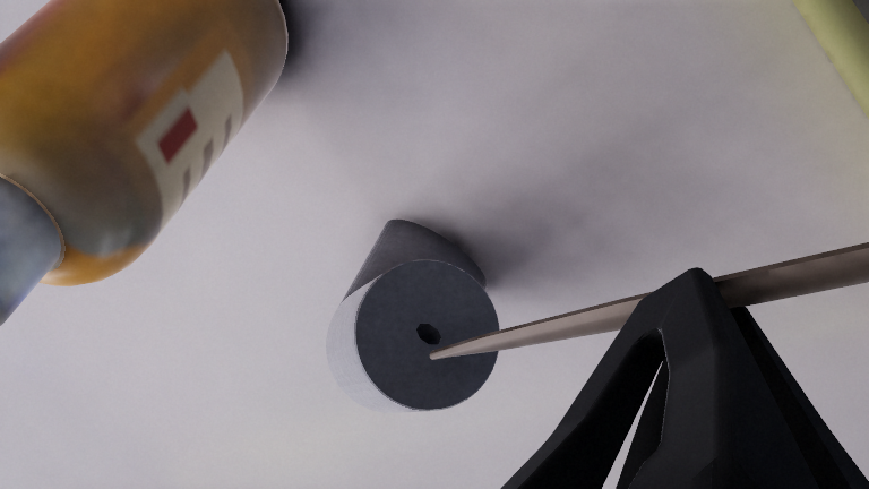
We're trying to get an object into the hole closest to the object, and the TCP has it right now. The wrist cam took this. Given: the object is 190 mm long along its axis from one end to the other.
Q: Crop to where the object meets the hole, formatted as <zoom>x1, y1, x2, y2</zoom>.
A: <zoom>380, 310, 500, 430</zoom>
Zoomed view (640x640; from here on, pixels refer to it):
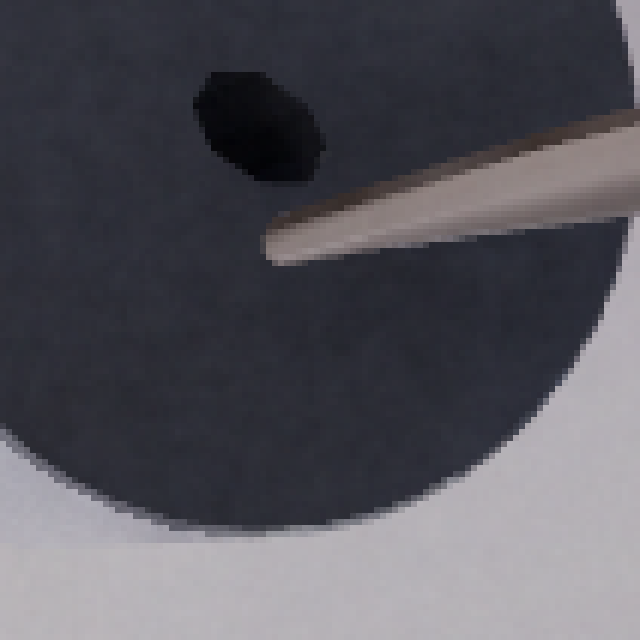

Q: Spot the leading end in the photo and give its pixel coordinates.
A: (285, 237)

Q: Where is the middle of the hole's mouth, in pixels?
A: (260, 127)

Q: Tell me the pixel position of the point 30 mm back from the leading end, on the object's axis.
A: (550, 181)

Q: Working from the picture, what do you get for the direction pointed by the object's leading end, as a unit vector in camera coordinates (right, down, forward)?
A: [-0.41, 0.18, 0.89]

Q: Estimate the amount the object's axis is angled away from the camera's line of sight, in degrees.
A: 25 deg

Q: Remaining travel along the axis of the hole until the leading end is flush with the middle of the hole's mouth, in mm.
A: 14.5 mm

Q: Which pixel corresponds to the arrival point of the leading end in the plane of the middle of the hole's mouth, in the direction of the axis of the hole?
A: (213, 255)

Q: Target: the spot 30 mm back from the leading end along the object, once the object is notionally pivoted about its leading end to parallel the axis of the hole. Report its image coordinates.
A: (458, 194)

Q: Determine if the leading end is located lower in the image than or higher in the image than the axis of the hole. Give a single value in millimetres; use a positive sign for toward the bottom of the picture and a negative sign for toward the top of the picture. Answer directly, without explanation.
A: 5.9

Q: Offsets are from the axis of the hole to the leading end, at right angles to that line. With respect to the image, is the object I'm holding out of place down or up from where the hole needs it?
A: down

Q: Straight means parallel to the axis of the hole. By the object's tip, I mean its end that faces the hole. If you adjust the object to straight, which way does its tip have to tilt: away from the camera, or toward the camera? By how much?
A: Away from the camera, 9 degrees

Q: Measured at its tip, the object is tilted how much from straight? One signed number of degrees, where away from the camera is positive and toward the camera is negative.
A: -9°

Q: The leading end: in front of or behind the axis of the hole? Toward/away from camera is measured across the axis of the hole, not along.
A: In front

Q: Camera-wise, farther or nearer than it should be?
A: Nearer

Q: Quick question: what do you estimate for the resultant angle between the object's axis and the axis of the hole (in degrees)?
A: 9 deg
